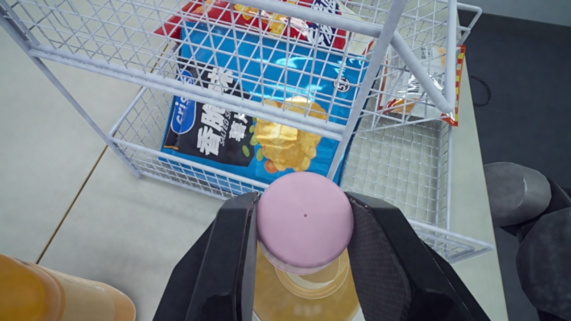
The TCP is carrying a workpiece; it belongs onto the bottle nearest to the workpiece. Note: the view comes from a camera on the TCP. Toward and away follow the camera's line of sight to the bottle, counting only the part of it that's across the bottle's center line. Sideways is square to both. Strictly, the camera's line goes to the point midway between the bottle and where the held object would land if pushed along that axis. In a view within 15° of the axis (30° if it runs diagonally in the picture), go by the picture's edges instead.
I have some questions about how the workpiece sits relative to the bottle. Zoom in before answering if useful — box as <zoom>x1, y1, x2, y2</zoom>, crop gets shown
<zoom>180, 110, 390, 320</zoom>
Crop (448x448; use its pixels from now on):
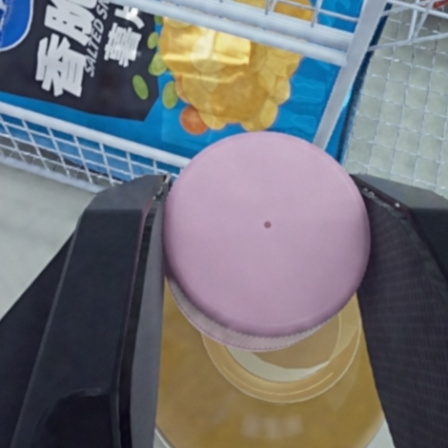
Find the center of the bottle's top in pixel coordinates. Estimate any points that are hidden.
(292, 293)
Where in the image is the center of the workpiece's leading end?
(255, 254)
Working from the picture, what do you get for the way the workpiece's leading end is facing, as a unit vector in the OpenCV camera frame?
[-0.05, 0.44, 0.90]
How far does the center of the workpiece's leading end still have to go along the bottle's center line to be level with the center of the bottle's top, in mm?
9.0 mm
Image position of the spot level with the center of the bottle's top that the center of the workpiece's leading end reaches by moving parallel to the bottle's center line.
(250, 269)
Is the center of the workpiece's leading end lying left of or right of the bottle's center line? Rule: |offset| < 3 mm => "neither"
left
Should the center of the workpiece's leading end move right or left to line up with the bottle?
right
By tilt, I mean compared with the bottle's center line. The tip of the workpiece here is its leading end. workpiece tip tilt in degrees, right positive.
-2
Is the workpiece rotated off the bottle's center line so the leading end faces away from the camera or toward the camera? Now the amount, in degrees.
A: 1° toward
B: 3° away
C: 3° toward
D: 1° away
B
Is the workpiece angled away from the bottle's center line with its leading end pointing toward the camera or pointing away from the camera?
away
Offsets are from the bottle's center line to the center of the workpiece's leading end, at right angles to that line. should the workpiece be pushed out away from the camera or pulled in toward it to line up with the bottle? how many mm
pulled in toward the camera, 0.6 mm
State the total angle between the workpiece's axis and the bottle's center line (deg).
4°
